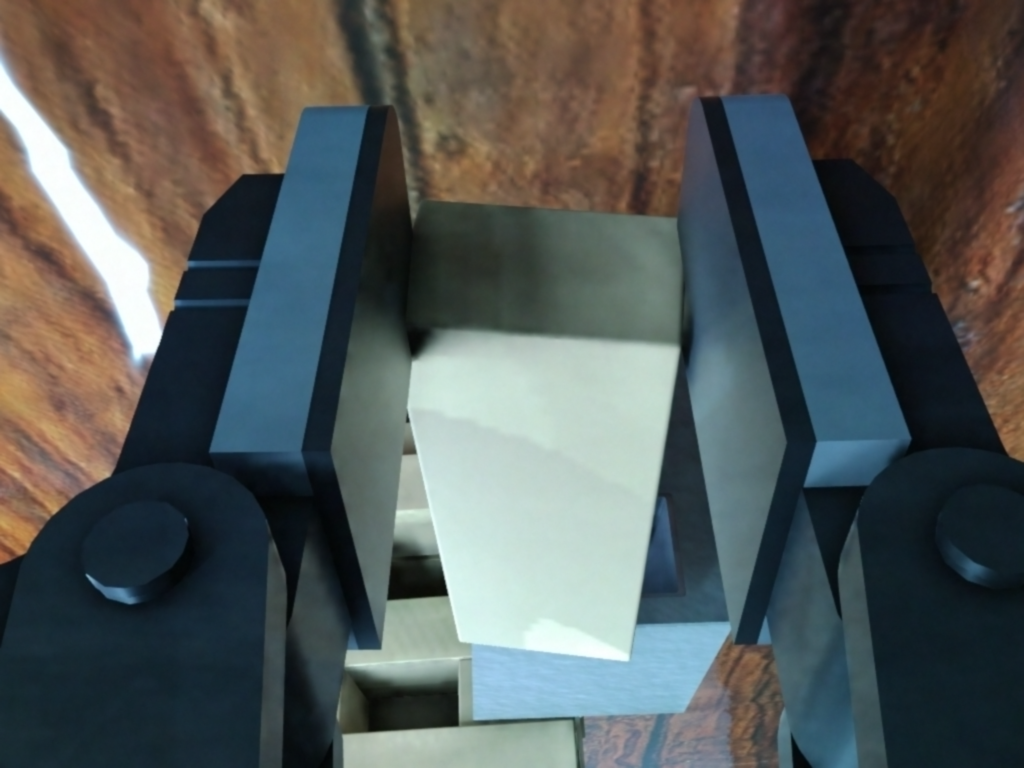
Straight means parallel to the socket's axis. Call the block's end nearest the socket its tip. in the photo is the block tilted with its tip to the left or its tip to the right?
right
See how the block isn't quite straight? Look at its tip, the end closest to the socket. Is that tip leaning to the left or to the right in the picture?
Right
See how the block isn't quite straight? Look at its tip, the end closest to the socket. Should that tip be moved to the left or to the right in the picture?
Left
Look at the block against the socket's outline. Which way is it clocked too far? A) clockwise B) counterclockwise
A
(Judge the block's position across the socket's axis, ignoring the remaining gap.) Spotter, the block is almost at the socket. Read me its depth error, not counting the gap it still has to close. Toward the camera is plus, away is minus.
+15.5 mm
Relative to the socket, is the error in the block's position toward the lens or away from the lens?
Toward the lens
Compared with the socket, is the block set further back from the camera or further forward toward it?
Further forward
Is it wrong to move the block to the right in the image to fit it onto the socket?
No
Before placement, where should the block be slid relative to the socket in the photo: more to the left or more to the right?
It should be slid more to the right.
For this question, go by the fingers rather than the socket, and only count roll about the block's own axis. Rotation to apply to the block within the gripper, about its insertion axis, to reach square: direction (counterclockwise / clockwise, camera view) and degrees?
counterclockwise, 8.0°
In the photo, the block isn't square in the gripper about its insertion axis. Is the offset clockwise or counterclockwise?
Clockwise
